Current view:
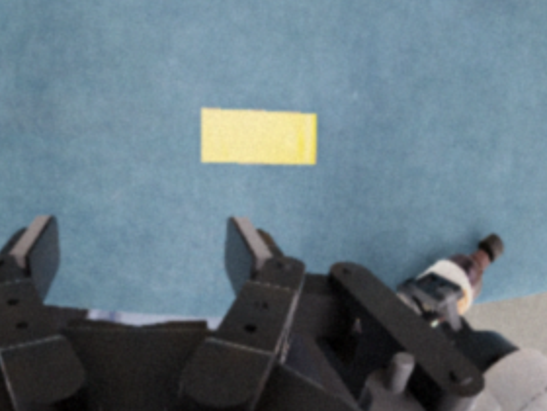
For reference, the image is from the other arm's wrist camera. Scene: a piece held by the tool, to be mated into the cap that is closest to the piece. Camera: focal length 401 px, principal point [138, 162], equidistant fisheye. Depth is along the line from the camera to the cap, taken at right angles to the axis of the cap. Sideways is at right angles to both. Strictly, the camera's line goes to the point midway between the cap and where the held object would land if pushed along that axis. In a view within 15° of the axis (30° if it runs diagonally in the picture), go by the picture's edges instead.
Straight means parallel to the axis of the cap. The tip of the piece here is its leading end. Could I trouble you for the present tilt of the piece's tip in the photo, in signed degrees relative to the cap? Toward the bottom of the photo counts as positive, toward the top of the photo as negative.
-5°
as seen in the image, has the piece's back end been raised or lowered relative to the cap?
it's been lowered.
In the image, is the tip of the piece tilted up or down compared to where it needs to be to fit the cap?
up
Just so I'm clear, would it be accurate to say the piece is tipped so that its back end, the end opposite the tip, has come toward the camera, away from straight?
Yes
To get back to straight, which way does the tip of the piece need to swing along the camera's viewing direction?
Toward the camera
